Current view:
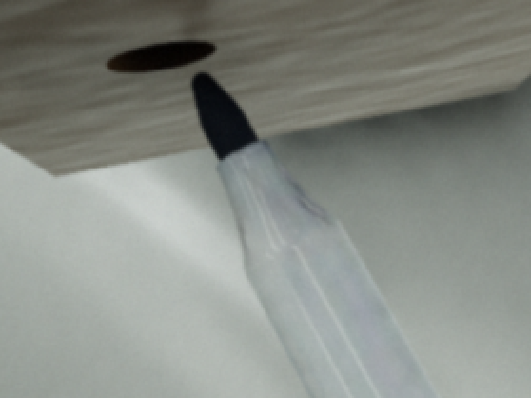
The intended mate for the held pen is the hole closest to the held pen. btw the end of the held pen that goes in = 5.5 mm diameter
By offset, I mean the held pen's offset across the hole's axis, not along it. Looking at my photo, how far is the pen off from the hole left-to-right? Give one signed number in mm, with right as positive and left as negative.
+2.4 mm
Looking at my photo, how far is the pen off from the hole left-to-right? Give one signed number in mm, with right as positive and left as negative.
+2.4 mm
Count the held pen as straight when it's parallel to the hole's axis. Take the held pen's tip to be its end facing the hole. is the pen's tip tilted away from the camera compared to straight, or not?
yes
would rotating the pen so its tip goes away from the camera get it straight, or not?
no
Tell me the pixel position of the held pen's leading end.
(197, 74)
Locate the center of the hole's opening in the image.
(161, 57)
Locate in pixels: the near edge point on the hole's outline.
(158, 43)
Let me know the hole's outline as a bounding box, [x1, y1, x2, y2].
[105, 40, 216, 72]
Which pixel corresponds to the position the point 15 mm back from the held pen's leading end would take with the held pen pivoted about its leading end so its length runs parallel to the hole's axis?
(236, 269)
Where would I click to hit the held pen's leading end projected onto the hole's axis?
(166, 80)
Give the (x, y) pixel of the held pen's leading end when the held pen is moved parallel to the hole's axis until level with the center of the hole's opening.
(192, 51)
